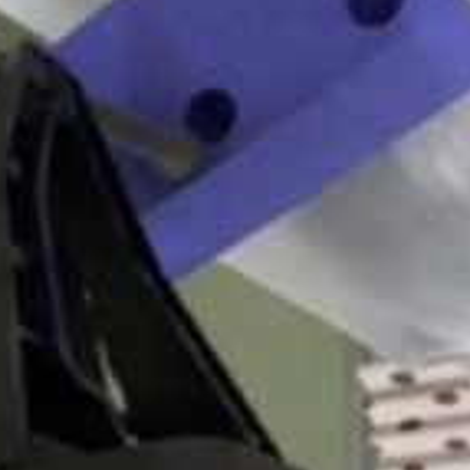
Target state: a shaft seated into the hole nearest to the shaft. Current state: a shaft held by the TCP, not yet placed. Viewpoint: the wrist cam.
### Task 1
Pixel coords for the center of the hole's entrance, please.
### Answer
x=209, y=116
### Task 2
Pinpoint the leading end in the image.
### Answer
x=179, y=154
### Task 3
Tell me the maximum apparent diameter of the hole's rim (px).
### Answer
60 px
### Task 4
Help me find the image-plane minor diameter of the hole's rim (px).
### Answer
50 px
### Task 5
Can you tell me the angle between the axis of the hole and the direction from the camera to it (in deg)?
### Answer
32°
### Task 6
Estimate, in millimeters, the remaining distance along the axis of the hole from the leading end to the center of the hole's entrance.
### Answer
1.3 mm
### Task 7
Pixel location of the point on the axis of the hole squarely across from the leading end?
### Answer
x=206, y=114
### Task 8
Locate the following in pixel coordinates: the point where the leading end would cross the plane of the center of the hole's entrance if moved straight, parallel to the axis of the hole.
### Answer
x=182, y=155
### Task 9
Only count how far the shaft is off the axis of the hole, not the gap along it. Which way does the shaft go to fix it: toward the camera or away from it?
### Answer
Toward the camera, 1.9 mm.
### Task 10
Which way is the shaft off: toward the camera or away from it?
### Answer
Away from the camera, 1.9 mm.
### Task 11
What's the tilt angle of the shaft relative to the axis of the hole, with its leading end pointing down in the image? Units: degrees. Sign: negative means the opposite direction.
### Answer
1
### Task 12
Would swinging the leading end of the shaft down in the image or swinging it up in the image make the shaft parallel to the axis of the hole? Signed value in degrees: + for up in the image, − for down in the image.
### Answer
1
